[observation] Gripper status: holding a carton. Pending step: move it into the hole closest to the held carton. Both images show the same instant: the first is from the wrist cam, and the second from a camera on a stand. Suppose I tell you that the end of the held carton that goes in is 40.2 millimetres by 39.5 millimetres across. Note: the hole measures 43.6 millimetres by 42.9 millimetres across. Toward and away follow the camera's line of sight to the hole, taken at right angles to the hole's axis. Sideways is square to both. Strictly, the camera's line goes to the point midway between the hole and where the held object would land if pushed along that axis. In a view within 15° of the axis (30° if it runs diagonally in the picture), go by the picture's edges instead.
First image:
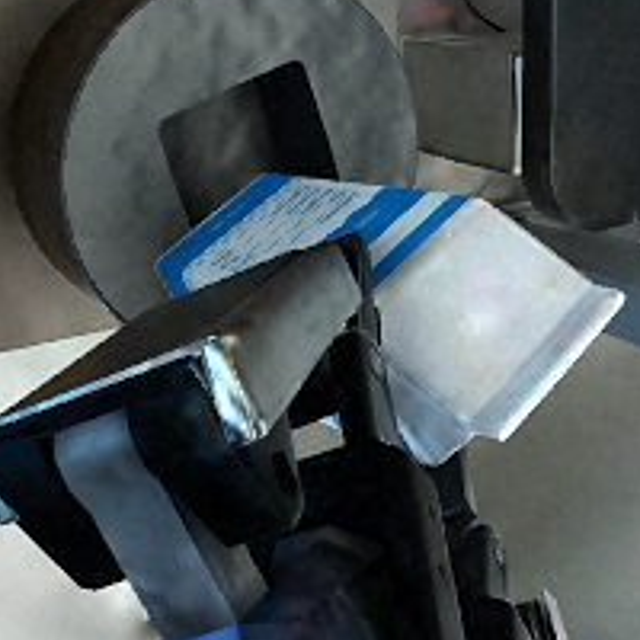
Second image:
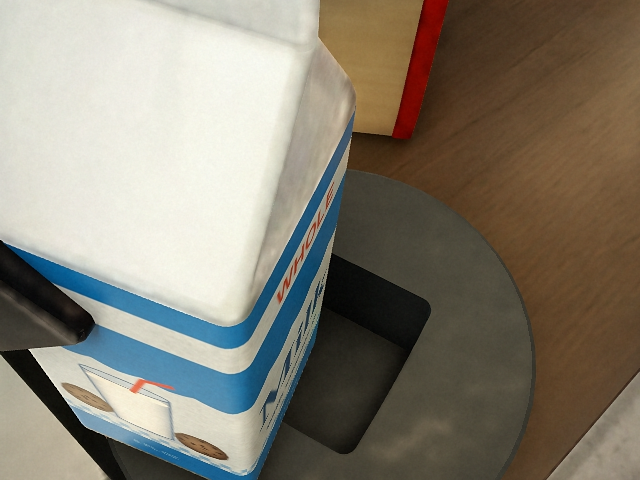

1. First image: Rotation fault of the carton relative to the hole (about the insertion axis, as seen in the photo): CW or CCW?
CCW
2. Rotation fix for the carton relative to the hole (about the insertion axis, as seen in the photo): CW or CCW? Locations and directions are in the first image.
CW
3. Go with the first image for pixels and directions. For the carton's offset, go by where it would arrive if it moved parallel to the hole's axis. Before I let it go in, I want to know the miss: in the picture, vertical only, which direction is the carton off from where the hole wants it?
Down
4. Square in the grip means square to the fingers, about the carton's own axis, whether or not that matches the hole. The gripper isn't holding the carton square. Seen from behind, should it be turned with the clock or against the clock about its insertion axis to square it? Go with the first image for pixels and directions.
It should be turned against the clock.
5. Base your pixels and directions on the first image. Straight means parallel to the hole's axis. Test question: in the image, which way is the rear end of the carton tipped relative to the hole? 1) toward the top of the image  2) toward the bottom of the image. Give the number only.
1
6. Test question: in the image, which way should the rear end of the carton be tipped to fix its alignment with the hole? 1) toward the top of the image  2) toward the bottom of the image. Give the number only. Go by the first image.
2
